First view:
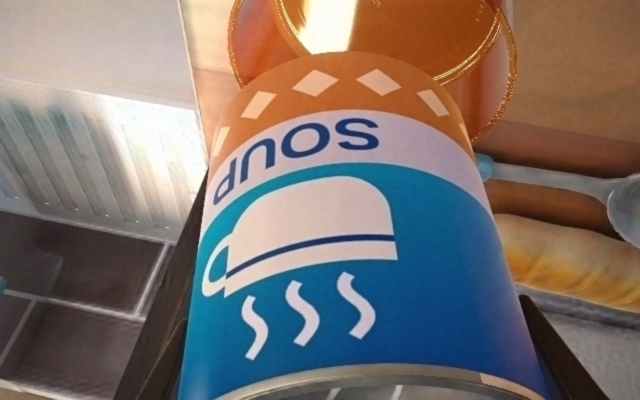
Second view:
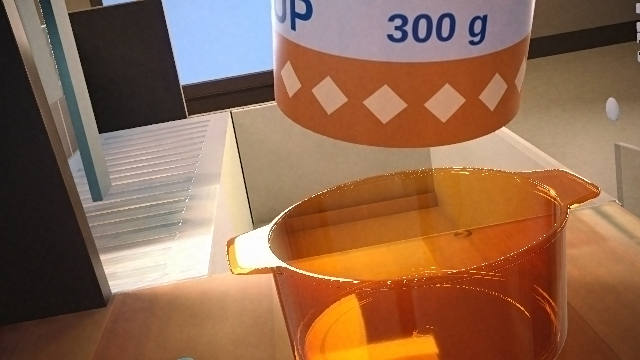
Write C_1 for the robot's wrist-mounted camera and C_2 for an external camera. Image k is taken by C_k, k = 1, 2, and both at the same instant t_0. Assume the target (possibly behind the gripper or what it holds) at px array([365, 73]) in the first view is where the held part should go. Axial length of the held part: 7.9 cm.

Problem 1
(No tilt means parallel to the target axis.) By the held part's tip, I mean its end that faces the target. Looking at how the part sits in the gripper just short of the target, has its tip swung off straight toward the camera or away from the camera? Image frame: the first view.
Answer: Its tip has swung 9.0° away from the camera.
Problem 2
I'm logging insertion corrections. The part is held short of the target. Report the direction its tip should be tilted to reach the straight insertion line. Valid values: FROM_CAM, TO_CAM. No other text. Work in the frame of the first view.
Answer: TO_CAM
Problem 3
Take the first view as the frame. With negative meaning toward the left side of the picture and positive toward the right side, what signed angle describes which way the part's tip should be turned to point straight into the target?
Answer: +13.0°
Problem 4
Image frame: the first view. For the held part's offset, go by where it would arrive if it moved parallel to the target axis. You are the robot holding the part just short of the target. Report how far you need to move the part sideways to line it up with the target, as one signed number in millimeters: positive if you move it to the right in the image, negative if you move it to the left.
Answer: +1.1 mm
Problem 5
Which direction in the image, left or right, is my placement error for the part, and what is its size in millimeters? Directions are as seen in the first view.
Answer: Left, 1.1 mm
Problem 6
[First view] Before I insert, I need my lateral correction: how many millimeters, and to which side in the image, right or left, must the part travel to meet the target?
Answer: 1.1 mm, right
